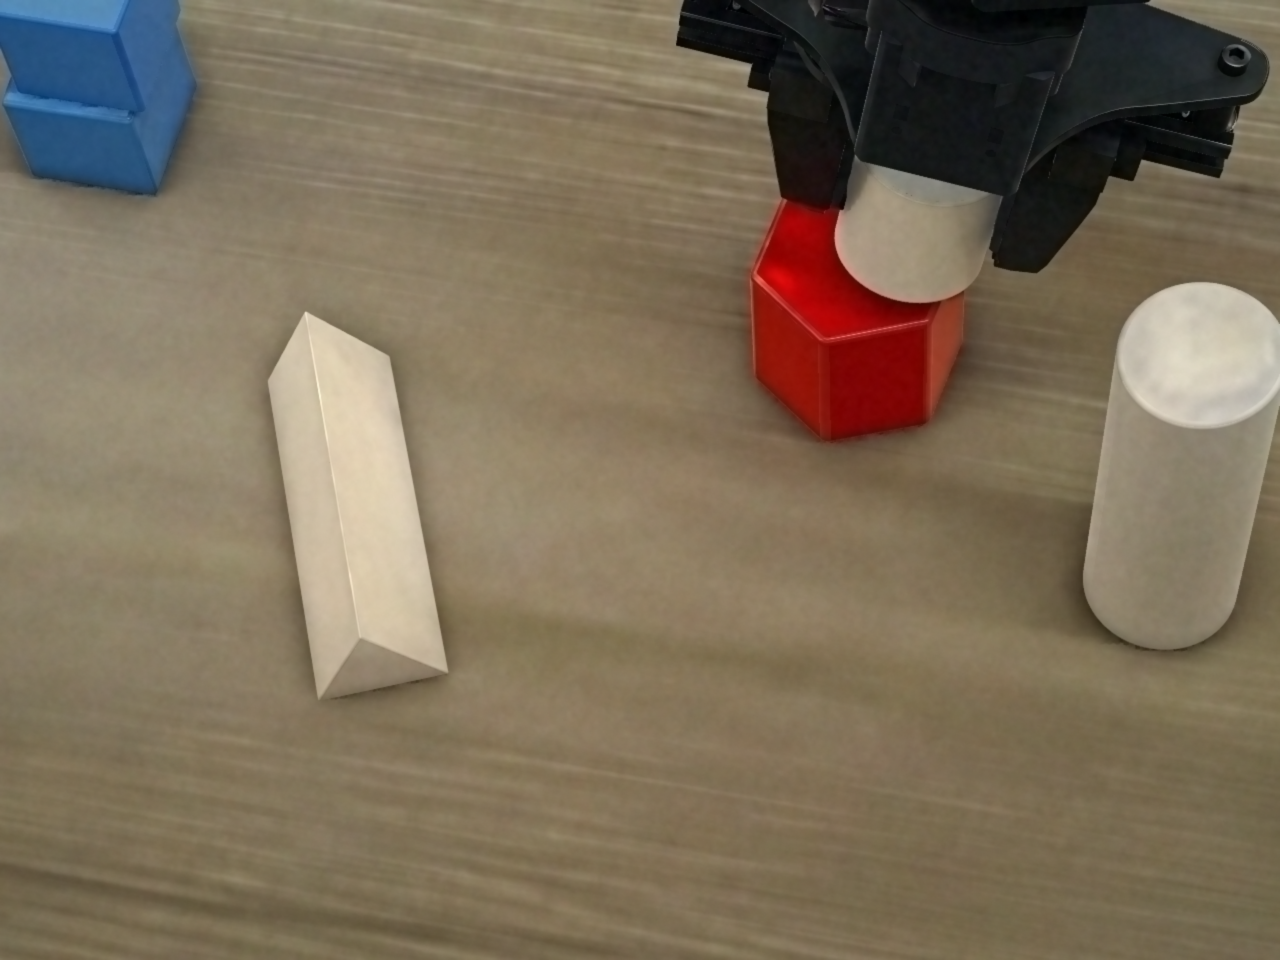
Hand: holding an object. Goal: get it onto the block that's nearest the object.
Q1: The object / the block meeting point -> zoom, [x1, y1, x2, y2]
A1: [720, 0, 1220, 500]
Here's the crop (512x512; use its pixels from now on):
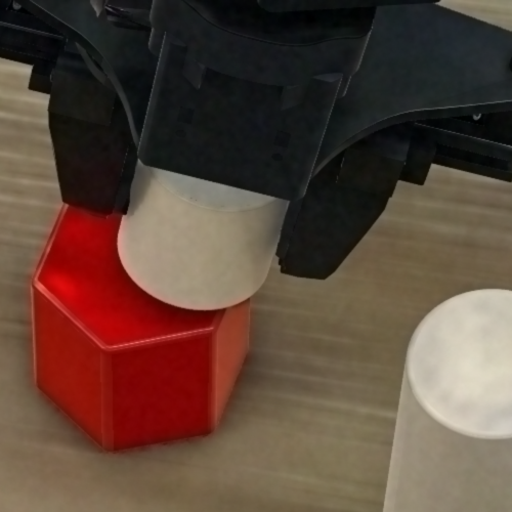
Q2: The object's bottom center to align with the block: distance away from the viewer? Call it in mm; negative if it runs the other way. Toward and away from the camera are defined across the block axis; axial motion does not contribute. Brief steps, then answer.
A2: Bottom at x=193, y=251, block at x=141, y=260
Gap along the axis ≈ 5.8 mm
Pushed straight on, it lands at x=193, y=268
Its miss has a component of 8.3 px toward the viewer
Scale that way ≈ 4.43 px/mm
Offset = 8.3 / 4.43 = 1.9 mm
=> 1.9
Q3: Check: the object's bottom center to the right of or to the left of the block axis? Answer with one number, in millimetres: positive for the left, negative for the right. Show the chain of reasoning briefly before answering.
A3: Bottom at x=193, y=251, block at x=141, y=260
Gap along the axis ≈ 5.8 mm
Pushed straight on, it lands at x=193, y=268
Its miss has a component of 51.7 px to the right
Scale that way ≈ 5.24 px/mm
Offset = 51.7 / 5.24 = 9.9 mm
=> -9.9
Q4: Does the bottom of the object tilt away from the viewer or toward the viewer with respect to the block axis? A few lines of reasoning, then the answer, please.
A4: Bottom at x=193, y=251
10 mm back along its center line: x=202, y=217
If it were straight, that would be at x=193, y=223
The difference has a component of 6.4 px away from the viewer
At about 4.5 px/mm, that's 6.4 / 4.5 = 1.4 mm
Its rear end leans asin(1.4 / 10) = 8° that way, so its bottom points toward the viewer
=> toward
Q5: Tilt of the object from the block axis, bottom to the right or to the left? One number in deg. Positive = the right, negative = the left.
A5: -10
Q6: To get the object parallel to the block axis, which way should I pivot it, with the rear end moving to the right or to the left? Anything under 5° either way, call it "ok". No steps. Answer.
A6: left
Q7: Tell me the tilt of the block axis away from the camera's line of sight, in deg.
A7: 32°
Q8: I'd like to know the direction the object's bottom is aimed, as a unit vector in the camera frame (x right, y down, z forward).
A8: [-0.10, 0.59, 0.80]
